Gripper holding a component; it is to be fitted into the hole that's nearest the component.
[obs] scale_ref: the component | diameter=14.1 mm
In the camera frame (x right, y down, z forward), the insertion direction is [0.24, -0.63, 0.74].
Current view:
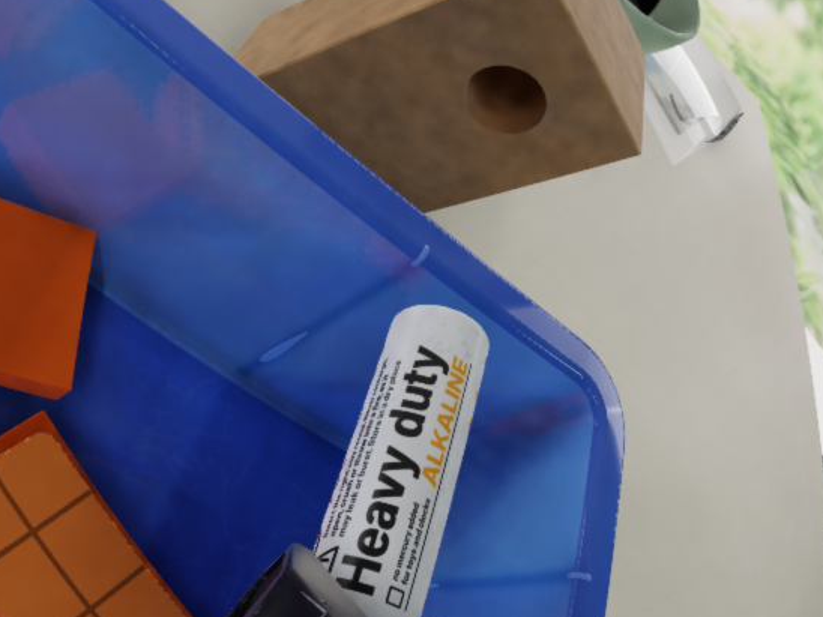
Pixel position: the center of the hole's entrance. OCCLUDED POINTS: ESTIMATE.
(504, 100)
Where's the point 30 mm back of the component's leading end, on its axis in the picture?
(384, 525)
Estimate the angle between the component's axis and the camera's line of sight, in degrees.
55 degrees
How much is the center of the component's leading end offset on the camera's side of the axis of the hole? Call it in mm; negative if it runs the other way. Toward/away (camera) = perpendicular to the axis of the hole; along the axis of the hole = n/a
4.7
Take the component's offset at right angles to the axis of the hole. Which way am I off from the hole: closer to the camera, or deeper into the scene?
Closer to the camera.
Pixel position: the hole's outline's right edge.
(545, 112)
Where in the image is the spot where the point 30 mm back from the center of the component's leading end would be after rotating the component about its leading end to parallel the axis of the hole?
(382, 525)
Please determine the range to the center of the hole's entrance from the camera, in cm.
15.7 cm
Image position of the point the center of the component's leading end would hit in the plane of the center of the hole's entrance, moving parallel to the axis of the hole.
(512, 83)
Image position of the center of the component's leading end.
(441, 333)
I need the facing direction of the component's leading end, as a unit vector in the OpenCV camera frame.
[0.24, -0.63, 0.74]
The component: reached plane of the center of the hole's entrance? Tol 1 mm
no
